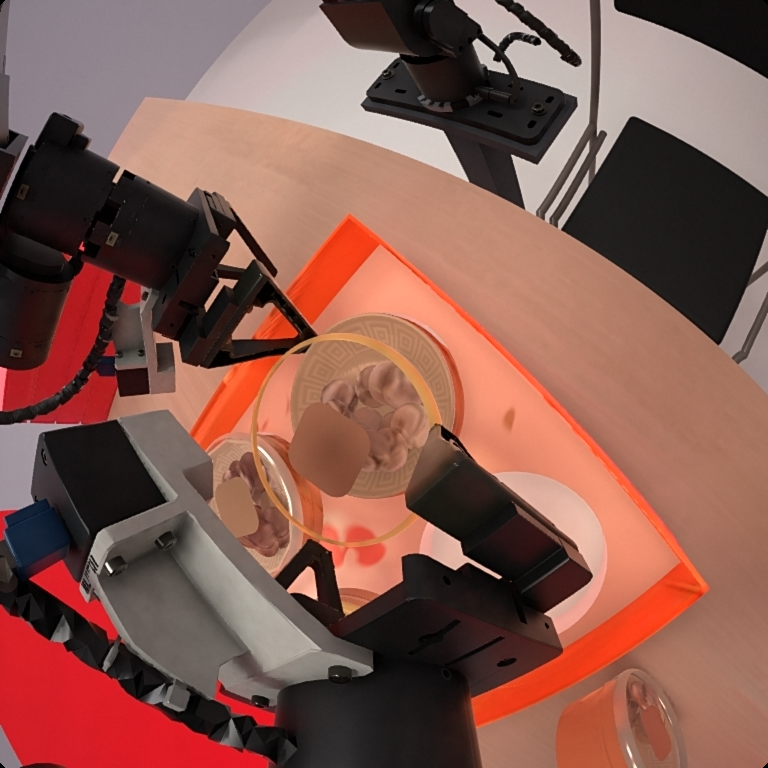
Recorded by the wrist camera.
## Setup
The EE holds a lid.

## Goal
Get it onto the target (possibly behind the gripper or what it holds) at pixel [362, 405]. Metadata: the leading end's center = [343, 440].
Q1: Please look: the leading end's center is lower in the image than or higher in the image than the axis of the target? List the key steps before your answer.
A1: Leading end at [343, 440], target at [362, 405]
Gap along the axis ≈ 15.6 mm
Pushed straight on, it lands at [358, 439]
Its miss has a component of 34.0 px down in the image
Scale that way ≈ 1.74 px/mm
Offset = 34.0 / 1.74 = 19.5 mm
=> Lower

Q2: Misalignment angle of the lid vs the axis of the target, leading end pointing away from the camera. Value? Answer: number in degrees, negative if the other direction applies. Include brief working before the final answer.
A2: Leading end at [343, 440]
10 mm back along its center line: [334, 443]
If it were straight, that would be at [333, 441]
The difference has a component of 1.1 px towards the camera
At about 1.6 px/mm, that's 1.1 / 1.6 = 0.7 mm
Its rear end leans asin(0.7 / 10) = 4° that way, so its leading end points away from the camera
=> 4

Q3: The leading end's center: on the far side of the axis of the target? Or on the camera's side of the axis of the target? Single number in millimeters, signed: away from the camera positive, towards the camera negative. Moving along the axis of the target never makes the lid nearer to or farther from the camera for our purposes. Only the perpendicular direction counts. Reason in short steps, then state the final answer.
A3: Leading end at [343, 440], target at [362, 405]
Gap along the axis ≈ 15.6 mm
Pushed straight on, it lands at [358, 439]
Its miss has a component of 5.2 px away from the camera
Scale that way ≈ 1.51 px/mm
Offset = 5.2 / 1.51 = 3.4 mm
=> 3.4

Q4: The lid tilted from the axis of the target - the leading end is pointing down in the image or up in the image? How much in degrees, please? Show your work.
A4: Leading end at [343, 440]
10 mm back along its center line: [334, 443]
If it were straight, that would be at [333, 441]
The difference has a component of 1.4 px down in the image
At about 1.93 px/mm, that's 1.4 / 1.93 = 0.7 mm
Its rear end leans asin(0.7 / 10) = 4° that way, so its leading end points up in the image
=> Up, 4°
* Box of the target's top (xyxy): [290, 313, 454, 498]
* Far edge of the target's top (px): [290, 408]
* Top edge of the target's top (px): [360, 313]
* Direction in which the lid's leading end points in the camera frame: [0.38, 0.01, 0.93]
